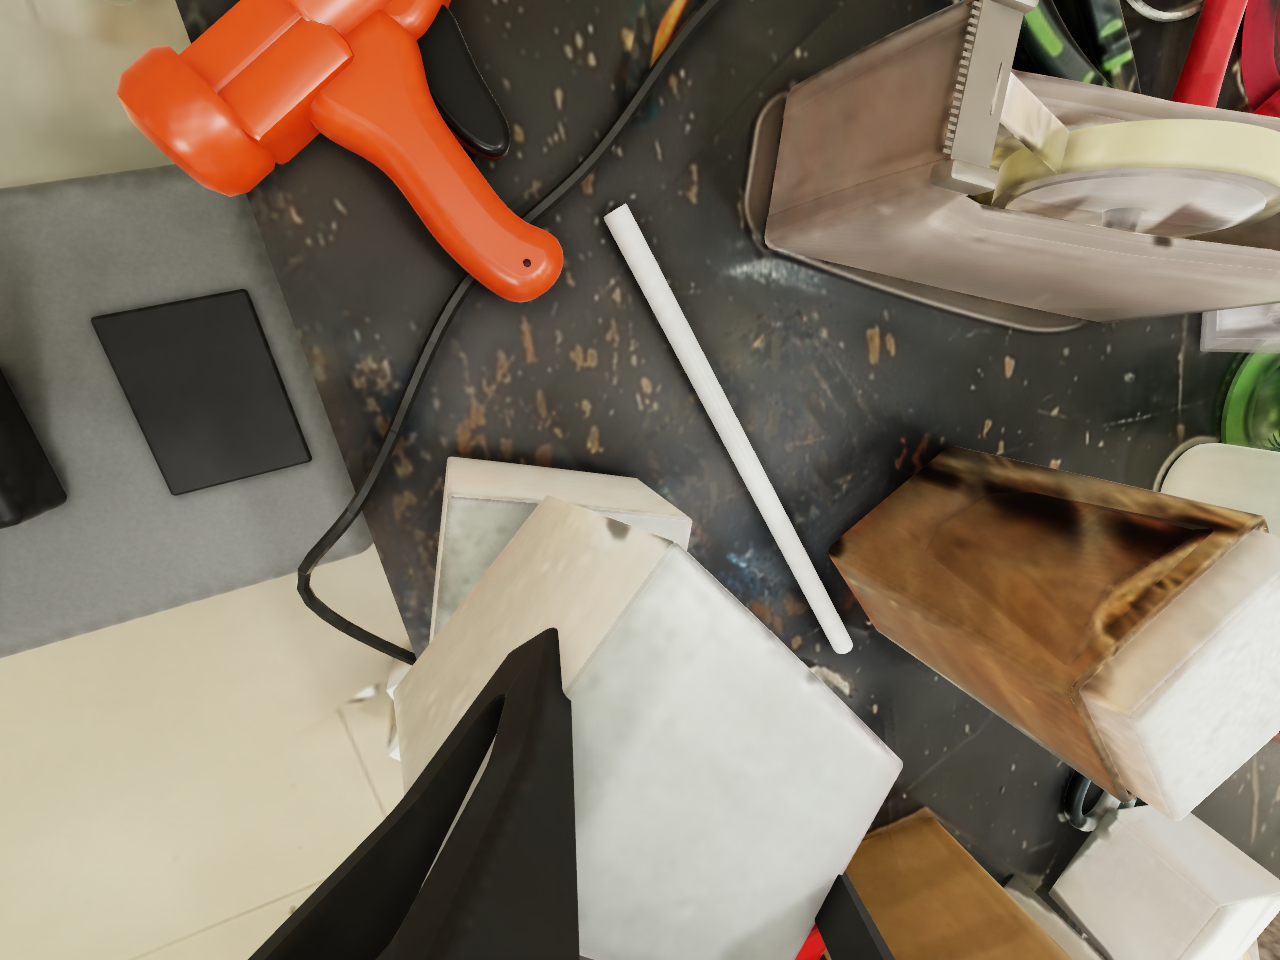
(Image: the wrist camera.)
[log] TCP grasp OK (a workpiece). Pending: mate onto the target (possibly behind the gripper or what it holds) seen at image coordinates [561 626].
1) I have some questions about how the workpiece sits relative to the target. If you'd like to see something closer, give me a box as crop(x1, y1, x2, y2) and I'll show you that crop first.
crop(240, 270, 930, 960)
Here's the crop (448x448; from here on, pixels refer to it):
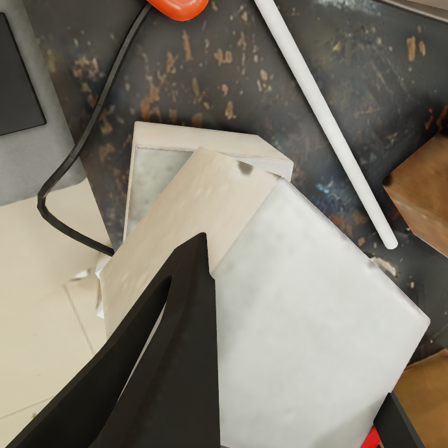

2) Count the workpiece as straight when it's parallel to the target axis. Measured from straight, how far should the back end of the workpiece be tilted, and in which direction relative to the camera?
5.3°, away from the camera

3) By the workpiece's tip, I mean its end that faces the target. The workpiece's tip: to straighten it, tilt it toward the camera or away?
Toward, by 5.3°.

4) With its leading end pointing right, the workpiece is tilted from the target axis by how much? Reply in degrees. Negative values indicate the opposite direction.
-10.3

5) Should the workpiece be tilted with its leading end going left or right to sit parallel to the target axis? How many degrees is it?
Right, 10.3°

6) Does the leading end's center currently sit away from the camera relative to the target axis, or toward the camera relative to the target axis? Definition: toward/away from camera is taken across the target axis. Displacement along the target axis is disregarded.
Away
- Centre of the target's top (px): (208, 231)
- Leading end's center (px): (217, 252)
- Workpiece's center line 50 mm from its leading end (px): (262, 300)
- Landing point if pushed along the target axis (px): (211, 236)
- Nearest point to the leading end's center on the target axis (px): (214, 247)
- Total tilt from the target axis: 11.5°
